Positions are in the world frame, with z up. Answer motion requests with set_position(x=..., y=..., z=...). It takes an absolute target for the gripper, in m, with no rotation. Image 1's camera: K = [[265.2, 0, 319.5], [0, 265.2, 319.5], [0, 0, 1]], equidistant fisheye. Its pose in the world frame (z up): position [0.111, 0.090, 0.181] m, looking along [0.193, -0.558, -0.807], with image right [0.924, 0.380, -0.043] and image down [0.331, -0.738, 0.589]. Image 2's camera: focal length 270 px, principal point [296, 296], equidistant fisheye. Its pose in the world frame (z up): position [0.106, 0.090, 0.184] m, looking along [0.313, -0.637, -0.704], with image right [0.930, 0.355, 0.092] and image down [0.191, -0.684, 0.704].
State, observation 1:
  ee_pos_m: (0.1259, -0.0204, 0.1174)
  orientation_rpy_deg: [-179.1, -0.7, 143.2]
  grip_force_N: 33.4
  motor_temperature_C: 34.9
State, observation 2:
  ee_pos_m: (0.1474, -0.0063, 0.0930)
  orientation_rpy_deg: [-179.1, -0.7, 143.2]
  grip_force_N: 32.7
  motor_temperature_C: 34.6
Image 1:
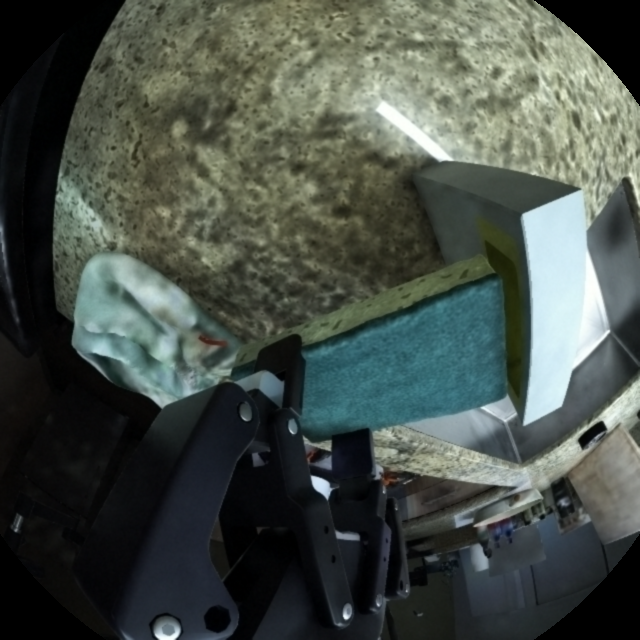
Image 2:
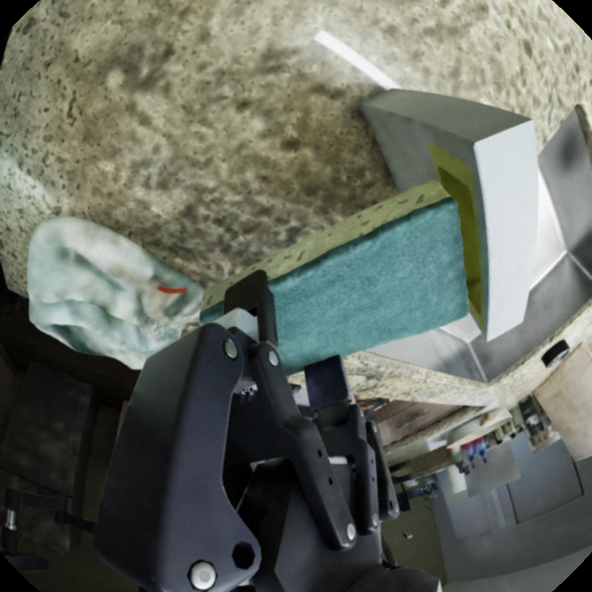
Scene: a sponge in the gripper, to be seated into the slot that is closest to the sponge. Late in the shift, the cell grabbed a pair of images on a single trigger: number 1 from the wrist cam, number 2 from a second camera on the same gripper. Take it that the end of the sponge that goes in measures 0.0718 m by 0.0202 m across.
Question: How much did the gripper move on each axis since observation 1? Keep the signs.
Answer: (0.0215, 0.0141, -0.0244)

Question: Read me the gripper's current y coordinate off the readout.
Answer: -0.0063
